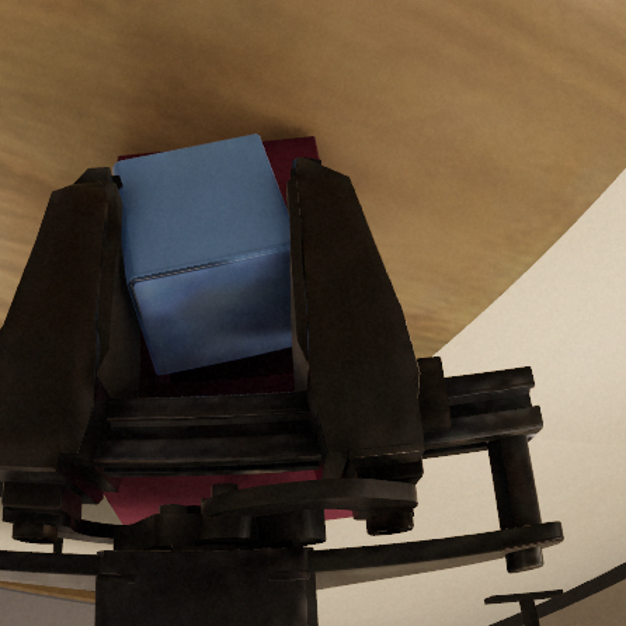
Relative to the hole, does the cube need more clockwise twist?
Yes.
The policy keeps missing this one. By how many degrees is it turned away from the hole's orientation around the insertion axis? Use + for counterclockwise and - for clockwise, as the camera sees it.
9°
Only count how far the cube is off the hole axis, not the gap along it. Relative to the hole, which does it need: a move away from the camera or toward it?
toward
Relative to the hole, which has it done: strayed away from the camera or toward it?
away
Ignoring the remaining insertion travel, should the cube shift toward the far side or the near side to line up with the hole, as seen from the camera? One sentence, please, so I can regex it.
It should shift toward the near side.
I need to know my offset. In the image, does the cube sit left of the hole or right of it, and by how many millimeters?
Left of it, 2.4 mm
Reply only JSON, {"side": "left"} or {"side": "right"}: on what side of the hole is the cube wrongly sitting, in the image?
{"side": "left"}
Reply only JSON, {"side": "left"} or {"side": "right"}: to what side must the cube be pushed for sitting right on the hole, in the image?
{"side": "right"}
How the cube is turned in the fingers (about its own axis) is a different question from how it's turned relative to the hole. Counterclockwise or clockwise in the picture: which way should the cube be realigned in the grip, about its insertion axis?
clockwise
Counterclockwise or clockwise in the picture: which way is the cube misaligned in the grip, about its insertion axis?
counterclockwise
